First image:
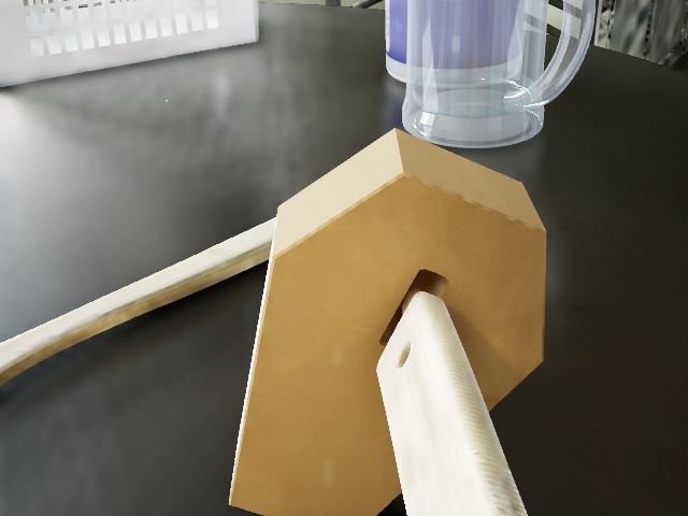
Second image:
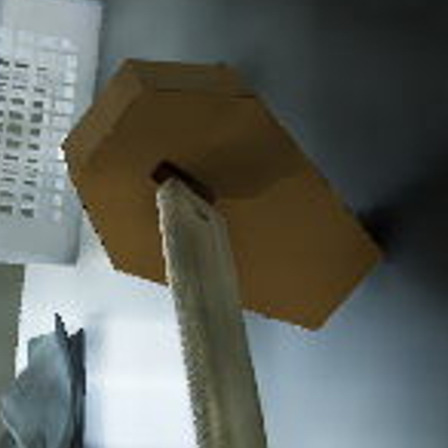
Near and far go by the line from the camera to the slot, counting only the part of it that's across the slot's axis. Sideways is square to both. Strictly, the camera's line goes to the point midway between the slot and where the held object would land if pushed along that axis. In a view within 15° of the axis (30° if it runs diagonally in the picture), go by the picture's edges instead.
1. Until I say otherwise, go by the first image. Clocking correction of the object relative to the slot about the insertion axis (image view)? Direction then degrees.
CCW 1.5 deg
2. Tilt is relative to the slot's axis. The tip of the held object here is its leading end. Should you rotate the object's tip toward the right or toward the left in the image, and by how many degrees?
Toward the right, 2.6°
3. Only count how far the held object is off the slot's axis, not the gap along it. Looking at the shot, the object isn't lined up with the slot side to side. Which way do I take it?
Right
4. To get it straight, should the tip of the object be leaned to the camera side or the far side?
Lean it 10.6° to the camera side.
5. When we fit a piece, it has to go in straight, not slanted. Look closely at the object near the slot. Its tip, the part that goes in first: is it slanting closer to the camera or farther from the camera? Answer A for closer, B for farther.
B
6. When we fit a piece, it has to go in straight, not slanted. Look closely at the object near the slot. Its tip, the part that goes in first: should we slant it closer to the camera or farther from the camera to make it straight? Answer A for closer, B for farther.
A
